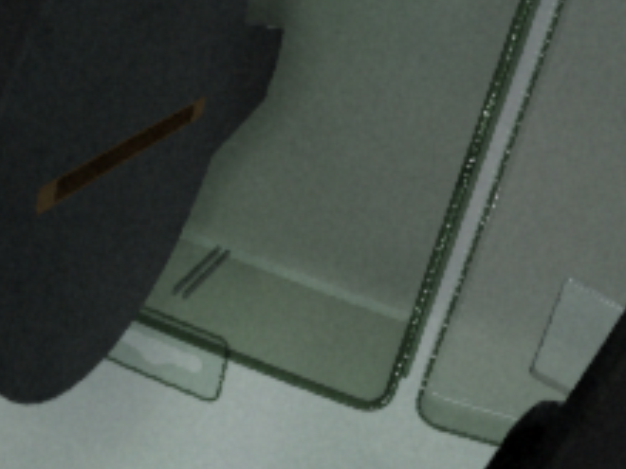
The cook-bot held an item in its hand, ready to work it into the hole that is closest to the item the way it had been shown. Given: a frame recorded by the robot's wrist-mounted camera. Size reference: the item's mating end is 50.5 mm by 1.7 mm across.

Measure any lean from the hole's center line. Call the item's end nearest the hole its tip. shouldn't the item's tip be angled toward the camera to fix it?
yes
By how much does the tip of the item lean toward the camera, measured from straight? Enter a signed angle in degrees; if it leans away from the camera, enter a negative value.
-3°
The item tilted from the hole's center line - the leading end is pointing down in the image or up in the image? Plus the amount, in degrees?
Up, 10°
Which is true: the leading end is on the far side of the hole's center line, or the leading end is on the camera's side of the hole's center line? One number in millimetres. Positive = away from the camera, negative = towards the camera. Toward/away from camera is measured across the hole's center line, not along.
32
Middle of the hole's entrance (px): [133, 146]
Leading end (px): [549, 318]
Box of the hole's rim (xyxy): [54, 102, 195, 203]
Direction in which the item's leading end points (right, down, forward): [-0.87, -0.49, 0.07]
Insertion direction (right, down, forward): [-0.94, -0.34, 0.01]
